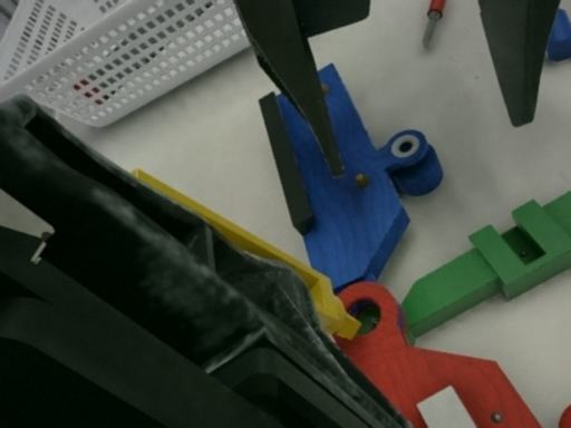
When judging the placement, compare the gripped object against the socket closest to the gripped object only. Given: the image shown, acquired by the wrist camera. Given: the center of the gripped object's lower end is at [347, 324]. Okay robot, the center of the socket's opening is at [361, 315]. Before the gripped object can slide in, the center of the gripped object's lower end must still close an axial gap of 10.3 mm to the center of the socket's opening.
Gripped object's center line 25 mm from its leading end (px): [320, 311]
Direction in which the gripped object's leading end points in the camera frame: [0.56, 0.38, 0.73]
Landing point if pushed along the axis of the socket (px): [355, 331]
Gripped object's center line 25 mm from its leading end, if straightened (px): [325, 304]
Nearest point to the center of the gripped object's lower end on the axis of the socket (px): [353, 307]

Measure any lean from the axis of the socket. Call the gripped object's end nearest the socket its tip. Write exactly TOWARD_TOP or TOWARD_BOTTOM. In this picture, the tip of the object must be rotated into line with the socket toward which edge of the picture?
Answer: TOWARD_BOTTOM

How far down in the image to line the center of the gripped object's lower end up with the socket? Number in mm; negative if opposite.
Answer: -7
